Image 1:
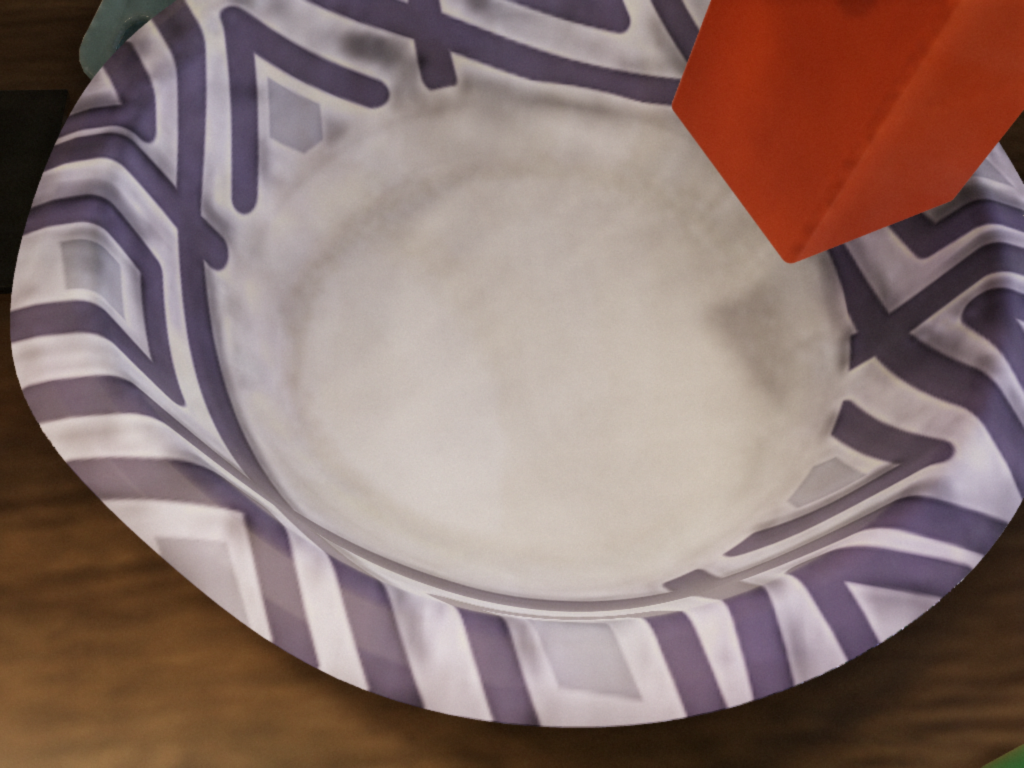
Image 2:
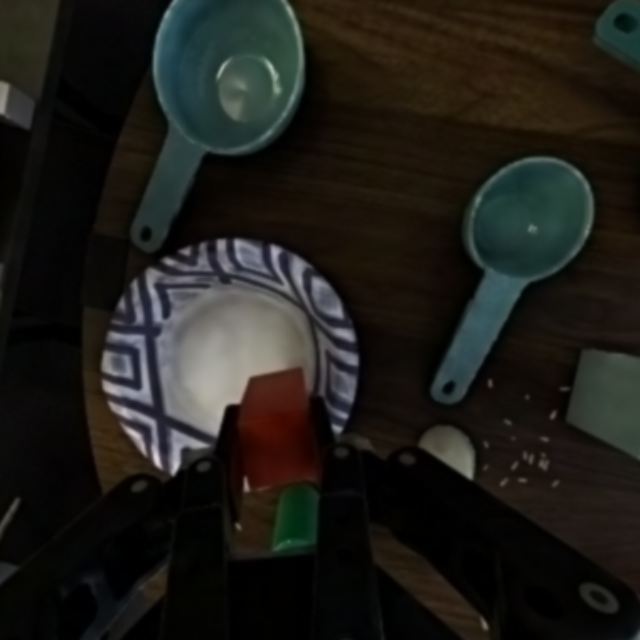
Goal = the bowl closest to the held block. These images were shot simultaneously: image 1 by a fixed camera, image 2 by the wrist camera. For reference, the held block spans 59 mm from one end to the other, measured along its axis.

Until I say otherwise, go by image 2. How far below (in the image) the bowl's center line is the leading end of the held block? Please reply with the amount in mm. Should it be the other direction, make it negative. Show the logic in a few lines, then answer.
Leading end at [281, 396], bowl at [227, 371]
Gap along the axis ≈ 12.8 mm
Pushed straight in, it lands at [283, 390]
Its miss has a component of 18.7 px toward the bottom of the picture
Scale that way ≈ 1.69 px/mm
Offset = 18.7 / 1.69 = 11.1 mm
Answer: 11.1
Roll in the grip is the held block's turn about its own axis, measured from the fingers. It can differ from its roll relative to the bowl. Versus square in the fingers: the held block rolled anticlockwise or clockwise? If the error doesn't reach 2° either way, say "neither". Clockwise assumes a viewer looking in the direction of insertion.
Anticlockwise
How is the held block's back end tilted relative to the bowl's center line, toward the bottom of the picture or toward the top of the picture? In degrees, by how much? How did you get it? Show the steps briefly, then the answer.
Leading end at [281, 396]
50 mm back along its center line: [278, 439]
If it were straight, that would be at [271, 430]
The difference has a component of 9.8 px toward the bottom of the picture
At about 2.35 px/mm, that's 9.8 / 2.35 = 4.2 mm
Its back end leans asin(4.2 / 50) = 5° that way, so its leading end points toward the top of the picture
Answer: Down, 5°
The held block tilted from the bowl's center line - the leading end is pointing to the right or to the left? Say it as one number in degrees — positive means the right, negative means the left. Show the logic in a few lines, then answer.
Leading end at [281, 396]
50 mm back along its center line: [278, 439]
If it were straight, that would be at [271, 430]
The difference has a component of 6.7 px to the right
At about 2.42 px/mm, that's 6.7 / 2.42 = 2.8 mm
Its back end leans asin(2.8 / 50) = 3° that way, so its leading end points to the left
Answer: -3
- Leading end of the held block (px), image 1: [809, 155]
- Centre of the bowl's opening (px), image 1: [555, 200]
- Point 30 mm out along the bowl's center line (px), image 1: [578, 34]
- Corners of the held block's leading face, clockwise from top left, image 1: [666, 107], [830, 55], [954, 203], [785, 270]
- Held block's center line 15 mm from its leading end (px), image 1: [854, 75]
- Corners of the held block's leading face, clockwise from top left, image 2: [248, 376], [302, 365], [313, 416], [260, 426]
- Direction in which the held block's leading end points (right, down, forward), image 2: [0.01, -0.19, 0.98]
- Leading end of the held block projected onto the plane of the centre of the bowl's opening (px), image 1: [784, 217]
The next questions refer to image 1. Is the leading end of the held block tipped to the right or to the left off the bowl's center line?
Left
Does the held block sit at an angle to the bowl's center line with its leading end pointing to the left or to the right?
Left
